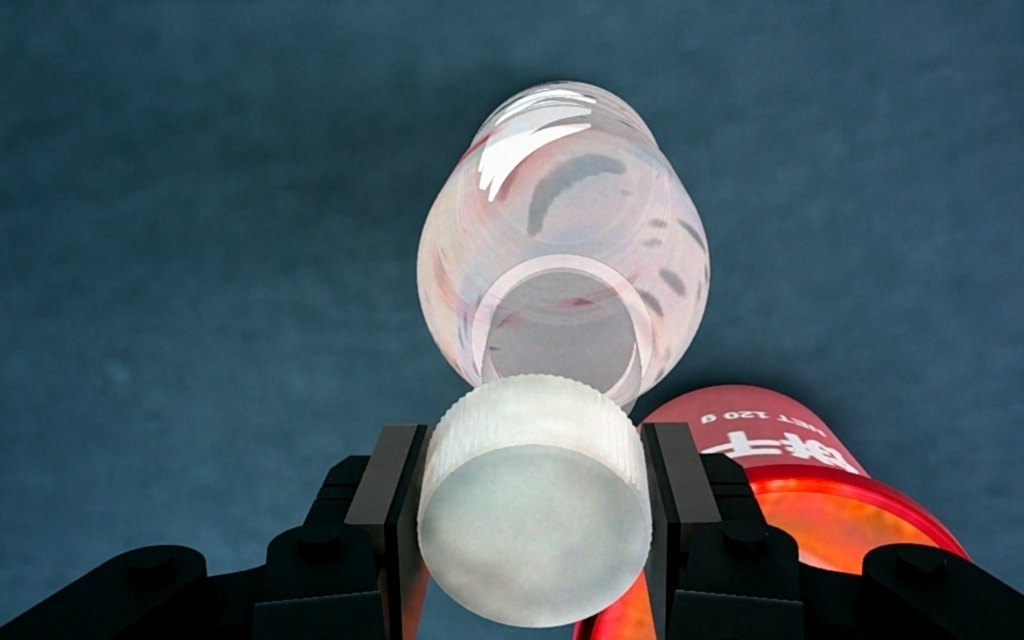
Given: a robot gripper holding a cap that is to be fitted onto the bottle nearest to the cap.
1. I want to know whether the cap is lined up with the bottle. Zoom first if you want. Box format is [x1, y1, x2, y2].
[350, 100, 840, 590]
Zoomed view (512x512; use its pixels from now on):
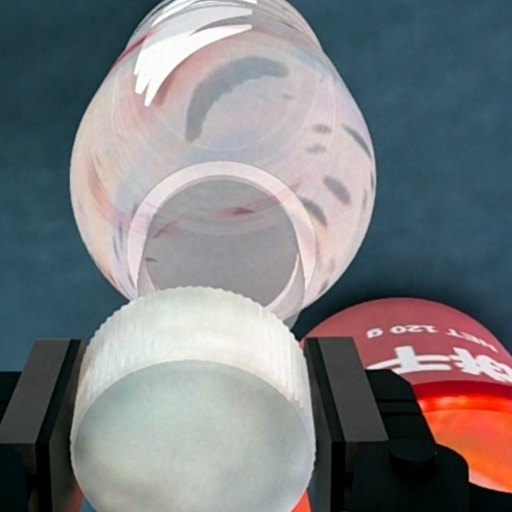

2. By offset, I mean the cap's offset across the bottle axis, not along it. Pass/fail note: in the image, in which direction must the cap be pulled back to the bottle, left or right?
Right

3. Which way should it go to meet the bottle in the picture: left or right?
Right

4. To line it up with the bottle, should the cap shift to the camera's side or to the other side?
the camera's side

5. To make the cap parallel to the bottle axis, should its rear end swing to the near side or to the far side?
Near side

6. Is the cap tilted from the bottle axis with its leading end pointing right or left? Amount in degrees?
Left, 1 degree

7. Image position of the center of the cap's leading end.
[194, 384]

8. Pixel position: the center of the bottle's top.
[221, 254]

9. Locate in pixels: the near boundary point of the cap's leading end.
[197, 284]

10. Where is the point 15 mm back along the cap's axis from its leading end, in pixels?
[192, 448]

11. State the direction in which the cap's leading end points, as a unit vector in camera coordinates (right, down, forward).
[0.03, -0.45, 0.89]

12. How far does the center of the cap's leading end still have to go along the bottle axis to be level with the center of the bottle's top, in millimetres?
34.1 mm

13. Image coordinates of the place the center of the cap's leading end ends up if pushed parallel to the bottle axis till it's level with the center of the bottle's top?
[199, 305]
